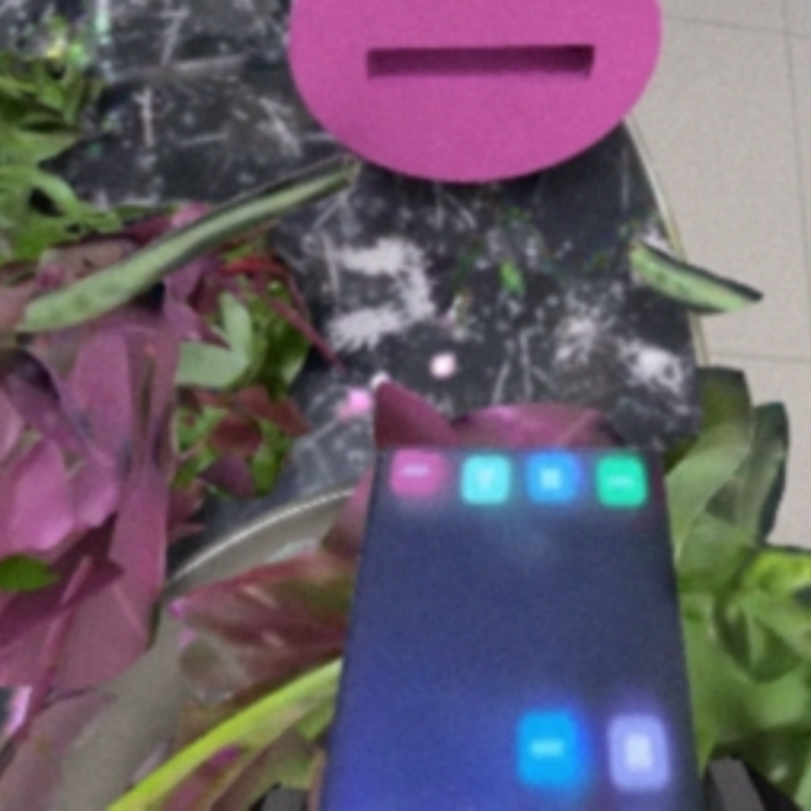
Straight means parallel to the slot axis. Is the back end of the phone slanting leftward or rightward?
It slants leftward.
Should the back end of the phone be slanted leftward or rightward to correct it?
It should be slanted rightward.
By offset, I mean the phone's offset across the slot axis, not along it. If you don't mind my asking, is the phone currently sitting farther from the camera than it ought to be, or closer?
farther
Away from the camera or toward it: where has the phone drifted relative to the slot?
Away from it
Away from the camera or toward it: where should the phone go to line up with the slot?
Toward it
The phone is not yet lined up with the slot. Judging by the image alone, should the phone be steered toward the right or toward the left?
Toward the right
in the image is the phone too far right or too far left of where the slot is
too far left
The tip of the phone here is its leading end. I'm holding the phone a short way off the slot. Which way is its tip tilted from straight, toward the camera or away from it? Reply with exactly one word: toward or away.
away
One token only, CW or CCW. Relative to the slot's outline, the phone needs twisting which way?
CW
